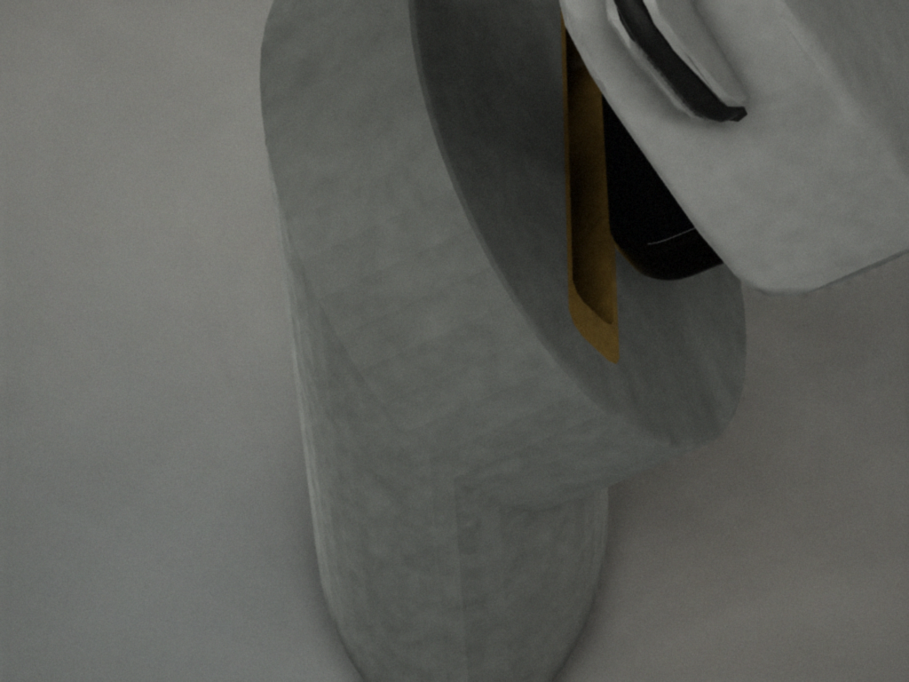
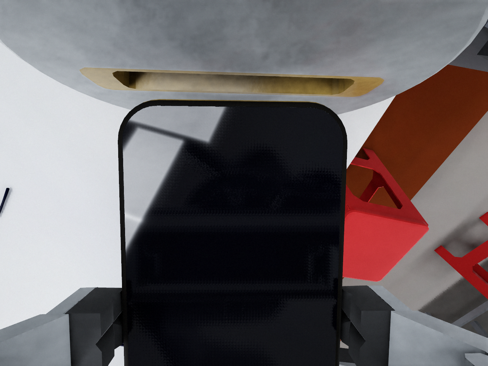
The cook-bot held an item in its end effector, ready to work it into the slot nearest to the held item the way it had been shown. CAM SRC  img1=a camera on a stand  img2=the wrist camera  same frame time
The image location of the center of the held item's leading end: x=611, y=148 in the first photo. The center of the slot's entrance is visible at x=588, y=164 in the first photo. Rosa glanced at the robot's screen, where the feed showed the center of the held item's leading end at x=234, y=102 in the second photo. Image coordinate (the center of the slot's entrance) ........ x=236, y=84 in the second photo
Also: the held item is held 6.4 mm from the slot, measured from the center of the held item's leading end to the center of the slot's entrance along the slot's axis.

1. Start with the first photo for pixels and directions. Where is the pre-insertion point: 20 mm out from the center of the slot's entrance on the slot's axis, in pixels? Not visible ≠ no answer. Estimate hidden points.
x=675, y=123
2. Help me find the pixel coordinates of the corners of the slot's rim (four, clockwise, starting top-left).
x=564, y=6, x=603, y=46, x=613, y=330, x=573, y=291
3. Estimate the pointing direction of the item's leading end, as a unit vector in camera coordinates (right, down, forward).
[-0.85, 0.35, 0.40]
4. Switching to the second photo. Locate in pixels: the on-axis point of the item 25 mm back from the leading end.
x=234, y=180
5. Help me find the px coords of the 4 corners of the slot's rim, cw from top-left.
x=107, y=70, x=359, y=79, x=339, y=95, x=127, y=88
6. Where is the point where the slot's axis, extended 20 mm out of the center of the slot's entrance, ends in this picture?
x=235, y=145
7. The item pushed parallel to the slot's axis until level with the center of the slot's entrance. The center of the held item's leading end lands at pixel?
x=234, y=82
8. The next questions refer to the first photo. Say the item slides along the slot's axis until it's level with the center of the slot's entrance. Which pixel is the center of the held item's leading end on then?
x=584, y=161
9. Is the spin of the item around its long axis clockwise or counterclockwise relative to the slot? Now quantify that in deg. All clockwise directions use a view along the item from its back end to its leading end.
1° counterclockwise
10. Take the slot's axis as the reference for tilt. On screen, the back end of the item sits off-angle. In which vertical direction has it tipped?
Down
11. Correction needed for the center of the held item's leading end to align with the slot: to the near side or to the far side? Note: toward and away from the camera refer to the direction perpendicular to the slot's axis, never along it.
far side
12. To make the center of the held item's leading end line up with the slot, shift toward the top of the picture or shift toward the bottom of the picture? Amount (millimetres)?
0.8 mm down
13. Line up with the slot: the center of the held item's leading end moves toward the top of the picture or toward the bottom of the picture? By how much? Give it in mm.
0.8 mm down
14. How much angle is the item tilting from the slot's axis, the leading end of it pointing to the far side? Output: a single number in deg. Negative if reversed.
-2
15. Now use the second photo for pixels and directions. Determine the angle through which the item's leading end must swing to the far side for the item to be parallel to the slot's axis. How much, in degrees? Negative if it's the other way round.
3
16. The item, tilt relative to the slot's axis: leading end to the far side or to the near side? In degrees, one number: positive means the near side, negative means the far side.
3
